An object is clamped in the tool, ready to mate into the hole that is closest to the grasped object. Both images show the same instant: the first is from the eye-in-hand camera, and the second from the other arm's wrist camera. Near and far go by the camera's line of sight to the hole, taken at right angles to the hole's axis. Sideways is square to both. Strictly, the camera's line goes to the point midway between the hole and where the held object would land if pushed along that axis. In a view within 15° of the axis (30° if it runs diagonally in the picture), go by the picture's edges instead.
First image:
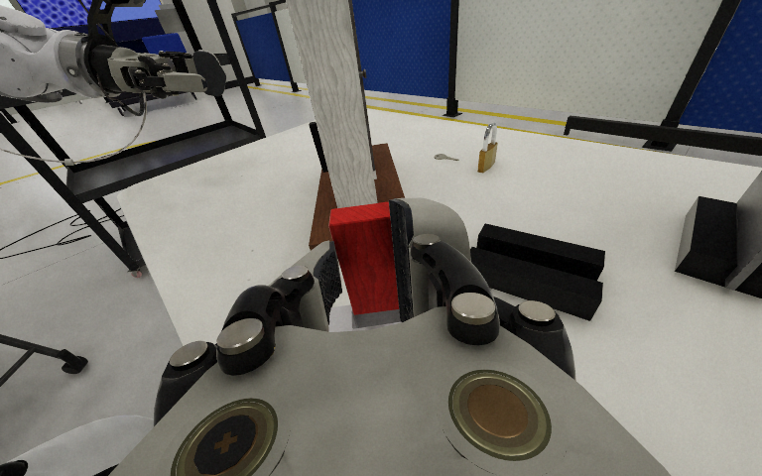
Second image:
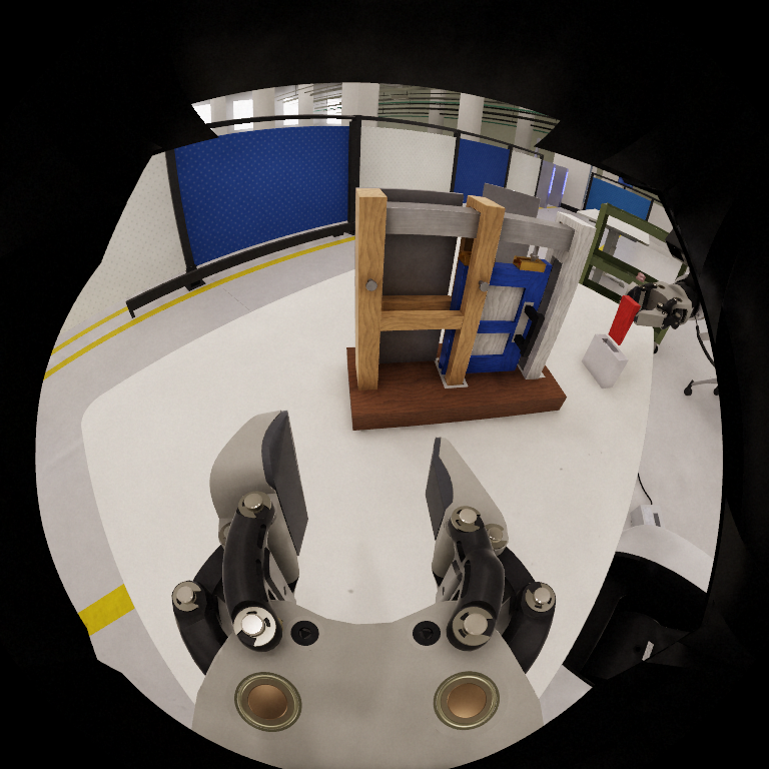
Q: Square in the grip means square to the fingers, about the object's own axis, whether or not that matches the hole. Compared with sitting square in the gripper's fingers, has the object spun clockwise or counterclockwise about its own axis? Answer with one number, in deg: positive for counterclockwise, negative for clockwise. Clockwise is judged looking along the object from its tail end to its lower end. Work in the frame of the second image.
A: -1
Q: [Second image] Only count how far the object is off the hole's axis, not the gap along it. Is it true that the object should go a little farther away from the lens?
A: No
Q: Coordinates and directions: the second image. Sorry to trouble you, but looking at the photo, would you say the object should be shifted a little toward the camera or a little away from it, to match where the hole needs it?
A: toward
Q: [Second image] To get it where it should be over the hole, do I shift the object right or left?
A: left
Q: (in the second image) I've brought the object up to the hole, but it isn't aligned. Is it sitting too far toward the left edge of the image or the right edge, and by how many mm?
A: The right edge, 1.0 mm
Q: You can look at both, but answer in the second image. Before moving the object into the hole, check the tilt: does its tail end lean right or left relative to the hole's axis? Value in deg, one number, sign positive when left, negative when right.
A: 1
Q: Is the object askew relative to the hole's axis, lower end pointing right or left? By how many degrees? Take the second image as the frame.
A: right, 1°
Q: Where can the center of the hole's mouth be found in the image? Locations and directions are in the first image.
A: (377, 315)
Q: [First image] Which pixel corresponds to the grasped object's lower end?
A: (377, 309)
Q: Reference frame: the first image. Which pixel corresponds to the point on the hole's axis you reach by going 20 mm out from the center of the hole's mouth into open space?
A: (373, 294)
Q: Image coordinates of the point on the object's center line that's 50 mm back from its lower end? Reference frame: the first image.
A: (365, 243)
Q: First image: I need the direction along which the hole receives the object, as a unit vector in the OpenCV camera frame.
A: [0.12, 0.78, 0.62]
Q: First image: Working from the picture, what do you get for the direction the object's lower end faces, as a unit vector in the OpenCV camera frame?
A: [0.11, 0.80, 0.60]
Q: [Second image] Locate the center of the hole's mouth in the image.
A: (610, 345)
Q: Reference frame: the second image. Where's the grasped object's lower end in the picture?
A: (613, 340)
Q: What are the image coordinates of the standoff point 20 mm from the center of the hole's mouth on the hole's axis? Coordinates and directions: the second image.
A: (616, 334)
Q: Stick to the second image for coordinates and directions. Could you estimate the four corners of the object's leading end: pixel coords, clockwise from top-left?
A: (607, 334), (609, 334), (620, 345), (618, 345)
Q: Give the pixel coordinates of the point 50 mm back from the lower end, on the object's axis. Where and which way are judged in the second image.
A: (627, 311)
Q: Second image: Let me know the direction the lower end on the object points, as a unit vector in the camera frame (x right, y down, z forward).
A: [-0.02, 0.73, 0.69]
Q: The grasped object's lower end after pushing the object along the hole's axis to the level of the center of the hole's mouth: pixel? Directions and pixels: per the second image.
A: (611, 345)
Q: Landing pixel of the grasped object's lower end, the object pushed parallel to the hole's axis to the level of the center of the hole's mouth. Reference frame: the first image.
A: (378, 318)
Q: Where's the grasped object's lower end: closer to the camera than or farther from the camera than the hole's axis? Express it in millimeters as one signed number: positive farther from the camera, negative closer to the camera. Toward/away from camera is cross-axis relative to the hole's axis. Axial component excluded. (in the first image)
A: -2.7
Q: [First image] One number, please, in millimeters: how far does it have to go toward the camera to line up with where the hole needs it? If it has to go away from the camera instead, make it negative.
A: -2.7 mm
